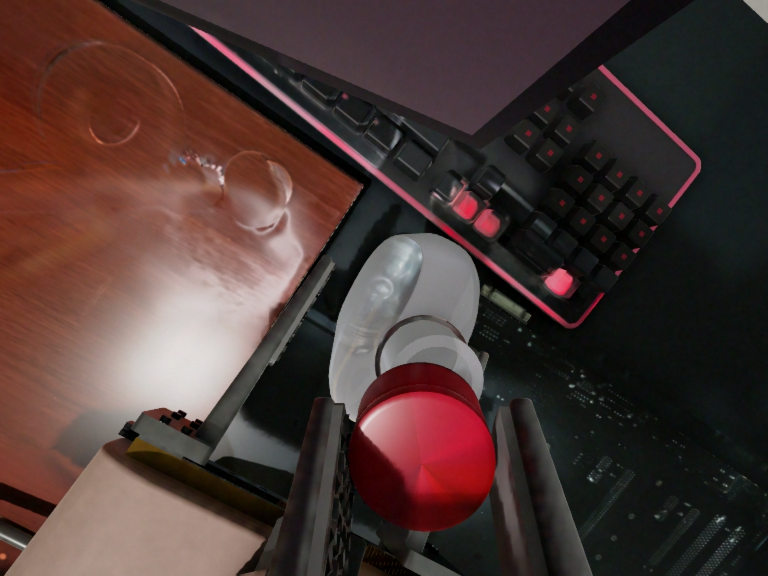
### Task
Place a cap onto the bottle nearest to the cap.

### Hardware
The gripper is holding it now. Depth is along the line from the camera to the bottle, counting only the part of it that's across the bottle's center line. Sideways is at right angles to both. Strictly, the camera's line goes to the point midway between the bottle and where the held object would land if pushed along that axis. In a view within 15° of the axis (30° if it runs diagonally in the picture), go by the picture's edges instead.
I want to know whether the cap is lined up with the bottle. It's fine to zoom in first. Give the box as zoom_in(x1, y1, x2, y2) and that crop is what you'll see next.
zoom_in(360, 290, 630, 560)
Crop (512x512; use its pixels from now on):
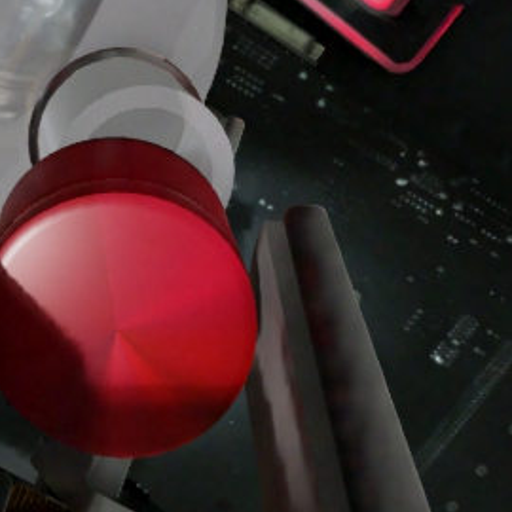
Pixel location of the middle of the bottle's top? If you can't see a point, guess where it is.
[144, 176]
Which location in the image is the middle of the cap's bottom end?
[113, 252]
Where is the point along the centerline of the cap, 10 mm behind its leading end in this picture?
[115, 292]
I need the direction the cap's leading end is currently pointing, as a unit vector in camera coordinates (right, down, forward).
[0.07, -0.12, 0.99]
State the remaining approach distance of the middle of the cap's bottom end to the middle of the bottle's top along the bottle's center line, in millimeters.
5.9 mm
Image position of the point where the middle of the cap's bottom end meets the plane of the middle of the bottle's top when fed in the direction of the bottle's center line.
[105, 232]
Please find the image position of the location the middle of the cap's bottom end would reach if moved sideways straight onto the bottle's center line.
[155, 192]
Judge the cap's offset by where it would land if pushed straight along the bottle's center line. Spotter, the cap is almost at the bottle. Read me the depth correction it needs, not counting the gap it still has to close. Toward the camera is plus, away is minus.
+4.5 mm
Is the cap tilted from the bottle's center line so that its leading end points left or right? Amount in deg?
9° right
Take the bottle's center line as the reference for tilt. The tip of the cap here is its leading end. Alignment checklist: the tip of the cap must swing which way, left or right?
left
